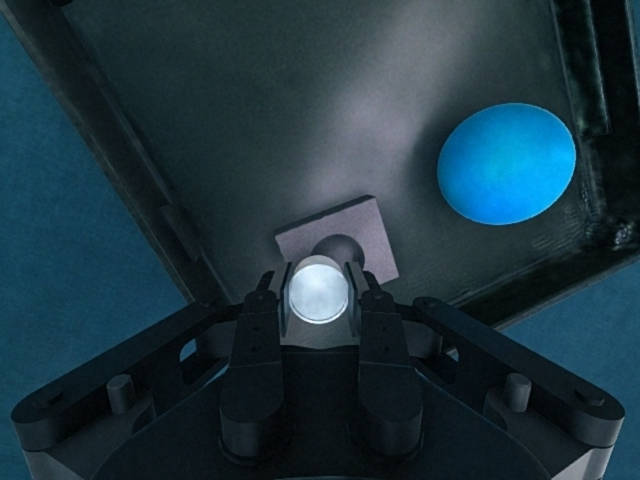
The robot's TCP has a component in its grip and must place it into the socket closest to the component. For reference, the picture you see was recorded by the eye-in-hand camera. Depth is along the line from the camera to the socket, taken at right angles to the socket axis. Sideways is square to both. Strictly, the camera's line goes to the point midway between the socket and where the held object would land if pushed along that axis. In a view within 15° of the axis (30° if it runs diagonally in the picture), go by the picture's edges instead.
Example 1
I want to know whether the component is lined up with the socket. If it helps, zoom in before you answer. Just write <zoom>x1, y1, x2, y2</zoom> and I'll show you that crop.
<zoom>230, 190, 390, 350</zoom>
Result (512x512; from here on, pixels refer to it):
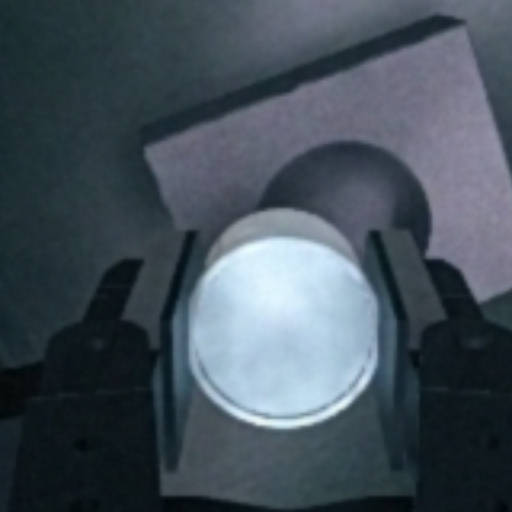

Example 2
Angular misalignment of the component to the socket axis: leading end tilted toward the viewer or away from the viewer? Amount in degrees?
away, 6.5°

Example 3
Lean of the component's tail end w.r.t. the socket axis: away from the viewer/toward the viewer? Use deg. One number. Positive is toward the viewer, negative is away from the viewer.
6.5

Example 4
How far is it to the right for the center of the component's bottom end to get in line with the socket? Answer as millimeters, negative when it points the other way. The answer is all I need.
14.6

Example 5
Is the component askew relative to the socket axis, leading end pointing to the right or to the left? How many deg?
right, 5.8°

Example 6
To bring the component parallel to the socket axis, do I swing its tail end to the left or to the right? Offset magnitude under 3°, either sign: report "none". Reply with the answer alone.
right
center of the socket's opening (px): (343, 230)
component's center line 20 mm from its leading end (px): (283, 325)
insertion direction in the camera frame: [-0.16, -0.22, 0.96]
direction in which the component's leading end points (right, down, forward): [-0.02, -0.18, 0.98]
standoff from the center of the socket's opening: 14.0 mm
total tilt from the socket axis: 8.6°
